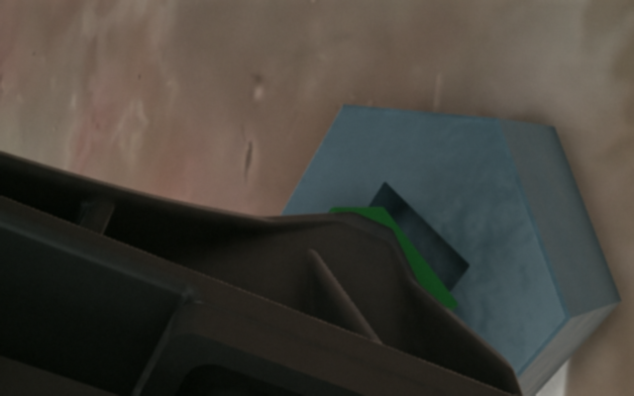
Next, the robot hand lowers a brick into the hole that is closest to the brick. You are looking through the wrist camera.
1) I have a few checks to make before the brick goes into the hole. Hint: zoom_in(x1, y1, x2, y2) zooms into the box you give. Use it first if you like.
zoom_in(230, 56, 570, 396)
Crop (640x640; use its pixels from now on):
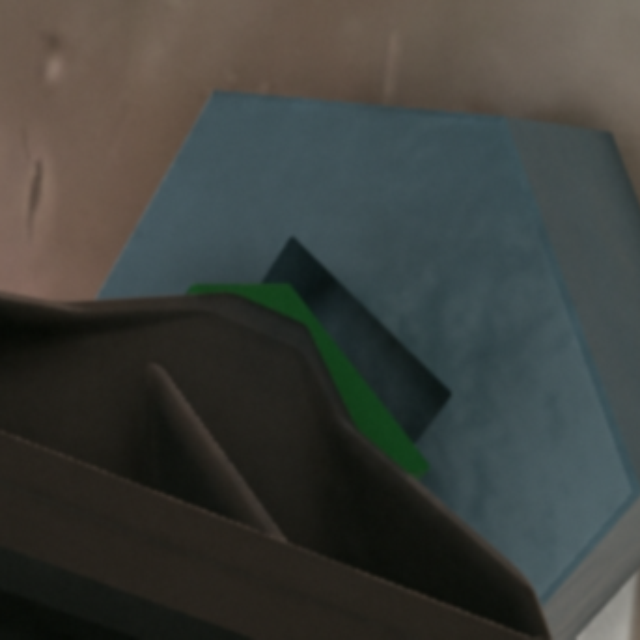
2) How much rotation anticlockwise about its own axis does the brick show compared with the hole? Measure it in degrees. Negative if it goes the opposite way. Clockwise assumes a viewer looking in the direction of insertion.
-6
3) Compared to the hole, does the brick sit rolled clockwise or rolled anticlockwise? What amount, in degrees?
clockwise, 6 degrees
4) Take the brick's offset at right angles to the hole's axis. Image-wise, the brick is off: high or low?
Low
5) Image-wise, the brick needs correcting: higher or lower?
Higher
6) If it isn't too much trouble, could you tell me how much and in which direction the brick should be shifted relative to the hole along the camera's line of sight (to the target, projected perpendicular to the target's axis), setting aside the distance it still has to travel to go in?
0.7 mm away from the camera
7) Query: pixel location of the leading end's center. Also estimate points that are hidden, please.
[288, 449]
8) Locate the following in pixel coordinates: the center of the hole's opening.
[306, 399]
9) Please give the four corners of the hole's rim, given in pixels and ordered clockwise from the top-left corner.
[291, 234], [453, 393], [321, 567], [183, 405]
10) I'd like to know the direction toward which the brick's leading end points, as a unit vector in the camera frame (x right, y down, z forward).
[0.70, 0.00, 0.72]
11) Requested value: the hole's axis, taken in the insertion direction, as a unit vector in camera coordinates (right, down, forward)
[0.68, -0.01, 0.74]
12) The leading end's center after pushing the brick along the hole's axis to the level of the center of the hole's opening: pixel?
[318, 443]
